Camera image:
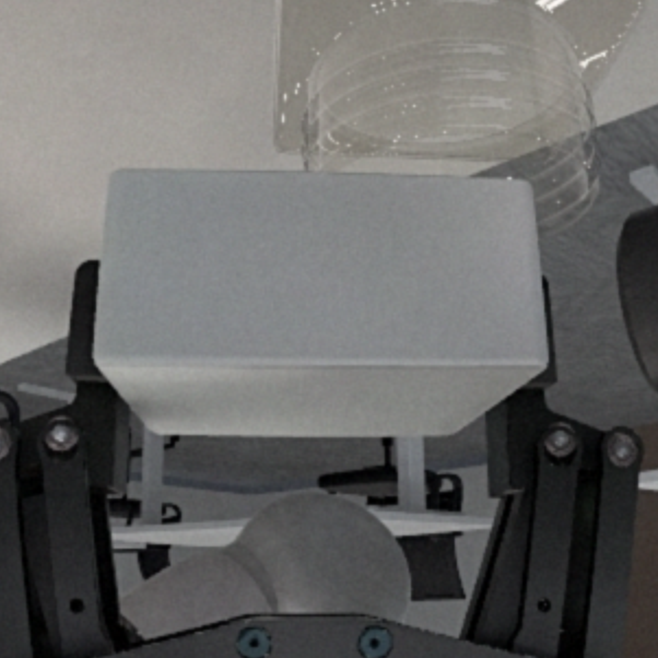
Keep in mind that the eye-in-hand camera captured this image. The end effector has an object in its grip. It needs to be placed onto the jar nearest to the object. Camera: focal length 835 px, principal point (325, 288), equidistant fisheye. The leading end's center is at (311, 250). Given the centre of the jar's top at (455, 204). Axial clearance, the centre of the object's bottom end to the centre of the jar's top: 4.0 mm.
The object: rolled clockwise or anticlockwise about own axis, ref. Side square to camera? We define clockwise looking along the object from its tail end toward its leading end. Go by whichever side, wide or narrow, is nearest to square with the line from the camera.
clockwise

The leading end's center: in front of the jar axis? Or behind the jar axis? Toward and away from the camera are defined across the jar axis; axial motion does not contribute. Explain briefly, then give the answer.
Leading end at (311, 250), jar at (455, 204)
Gap along the axis ≈ 4.0 mm
Pushed straight on, it lands at (311, 228)
Its miss has a component of 17.7 px away from the viewer
Scale that way ≈ 2.68 px/mm
Offset = 17.7 / 2.68 = 6.6 mm
=> behind

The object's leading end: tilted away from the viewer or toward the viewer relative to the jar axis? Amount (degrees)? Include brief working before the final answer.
If it were straight, the object would be seen about 67° from end-on
It's seen about 69° from end-on
Its tail end leans 69 - 67 = 2° away from the viewer, so its leading end points toward the viewer
=> 2° toward

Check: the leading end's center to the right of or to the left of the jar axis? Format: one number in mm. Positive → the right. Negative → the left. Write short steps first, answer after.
Leading end at (311, 250), jar at (455, 204)
Gap along the axis ≈ 4.0 mm
Pushed straight on, it lands at (311, 228)
Its miss has a component of 144.9 px to the left
Scale that way ≈ 6.3 px/mm
Offset = 144.9 / 6.3 = 23.0 mm
=> -23.0

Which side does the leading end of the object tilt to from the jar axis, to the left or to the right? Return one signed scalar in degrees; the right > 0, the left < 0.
0

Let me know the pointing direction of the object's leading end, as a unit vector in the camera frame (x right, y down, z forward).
[-0.01, -0.95, 0.32]

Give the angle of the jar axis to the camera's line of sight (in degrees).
64

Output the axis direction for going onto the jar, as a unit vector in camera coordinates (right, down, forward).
[-0.01, -0.94, 0.35]

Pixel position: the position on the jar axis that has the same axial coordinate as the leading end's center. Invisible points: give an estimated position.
(457, 227)
